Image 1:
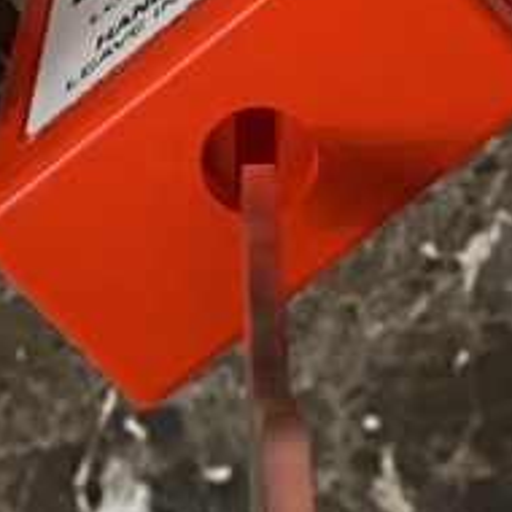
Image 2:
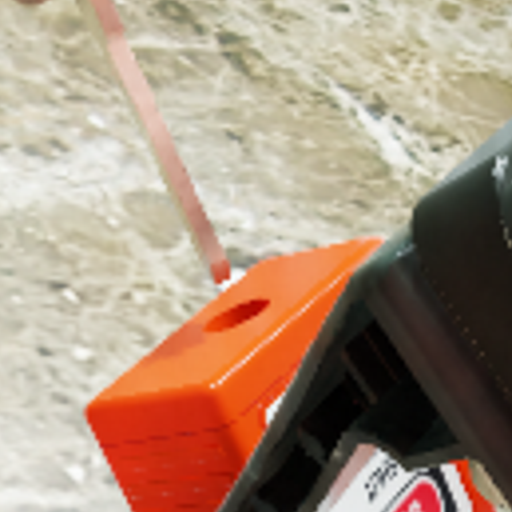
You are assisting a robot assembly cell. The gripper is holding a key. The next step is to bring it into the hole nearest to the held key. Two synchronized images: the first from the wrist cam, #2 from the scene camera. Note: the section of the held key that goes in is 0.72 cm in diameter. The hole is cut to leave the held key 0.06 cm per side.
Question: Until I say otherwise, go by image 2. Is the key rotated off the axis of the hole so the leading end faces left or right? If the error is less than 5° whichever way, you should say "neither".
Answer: neither
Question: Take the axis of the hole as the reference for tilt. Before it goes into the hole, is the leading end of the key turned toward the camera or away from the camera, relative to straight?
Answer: toward
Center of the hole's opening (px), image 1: (259, 161)
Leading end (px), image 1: (257, 189)
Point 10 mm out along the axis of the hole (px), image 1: (263, 237)
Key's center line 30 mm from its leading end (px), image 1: (273, 501)
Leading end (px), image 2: (223, 280)
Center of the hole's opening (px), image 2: (236, 315)
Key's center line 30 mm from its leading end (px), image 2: (107, 30)
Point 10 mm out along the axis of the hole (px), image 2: (200, 236)
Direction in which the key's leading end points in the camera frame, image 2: [0.39, 0.87, 0.31]
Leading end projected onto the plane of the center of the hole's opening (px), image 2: (238, 315)
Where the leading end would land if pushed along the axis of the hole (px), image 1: (256, 157)
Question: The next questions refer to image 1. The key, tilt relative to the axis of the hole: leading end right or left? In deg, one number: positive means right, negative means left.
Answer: -0.1
